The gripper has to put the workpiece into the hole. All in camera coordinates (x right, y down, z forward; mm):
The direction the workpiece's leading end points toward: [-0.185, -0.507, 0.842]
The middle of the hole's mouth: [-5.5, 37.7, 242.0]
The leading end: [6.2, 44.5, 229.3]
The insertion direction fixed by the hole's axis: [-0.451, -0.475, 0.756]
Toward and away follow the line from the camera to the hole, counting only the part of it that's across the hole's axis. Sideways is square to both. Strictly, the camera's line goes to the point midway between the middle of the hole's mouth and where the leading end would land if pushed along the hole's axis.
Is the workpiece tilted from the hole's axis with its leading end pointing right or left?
right
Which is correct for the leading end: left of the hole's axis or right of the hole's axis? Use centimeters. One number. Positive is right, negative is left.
0.40
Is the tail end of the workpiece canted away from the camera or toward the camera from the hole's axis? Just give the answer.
toward
